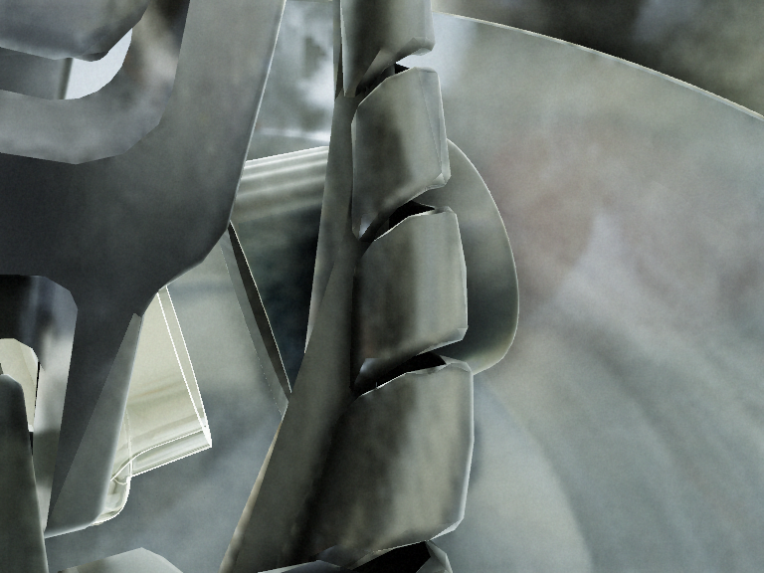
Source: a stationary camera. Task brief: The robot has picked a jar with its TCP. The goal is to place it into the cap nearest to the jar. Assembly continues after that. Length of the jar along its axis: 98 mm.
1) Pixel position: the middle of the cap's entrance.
[253, 317]
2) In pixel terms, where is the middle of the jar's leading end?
[176, 331]
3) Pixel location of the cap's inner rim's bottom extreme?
[295, 439]
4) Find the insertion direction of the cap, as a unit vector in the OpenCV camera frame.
[0.90, -0.32, 0.30]
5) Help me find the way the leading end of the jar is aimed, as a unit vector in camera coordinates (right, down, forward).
[0.91, -0.28, 0.31]
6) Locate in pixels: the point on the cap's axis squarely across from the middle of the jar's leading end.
[181, 342]
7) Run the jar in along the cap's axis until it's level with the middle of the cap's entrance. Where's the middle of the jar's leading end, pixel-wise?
[250, 306]
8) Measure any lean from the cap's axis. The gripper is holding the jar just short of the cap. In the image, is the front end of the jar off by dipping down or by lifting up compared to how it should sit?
down
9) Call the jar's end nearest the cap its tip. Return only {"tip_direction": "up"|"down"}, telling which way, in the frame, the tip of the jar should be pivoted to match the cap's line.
{"tip_direction": "up"}
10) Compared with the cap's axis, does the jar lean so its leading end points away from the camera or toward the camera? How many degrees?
Away, 1°
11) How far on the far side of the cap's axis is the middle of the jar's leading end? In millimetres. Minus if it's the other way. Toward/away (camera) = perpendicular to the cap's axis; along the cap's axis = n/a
-2.1
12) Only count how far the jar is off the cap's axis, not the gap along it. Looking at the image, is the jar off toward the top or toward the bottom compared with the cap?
It's off toward the top of the image.
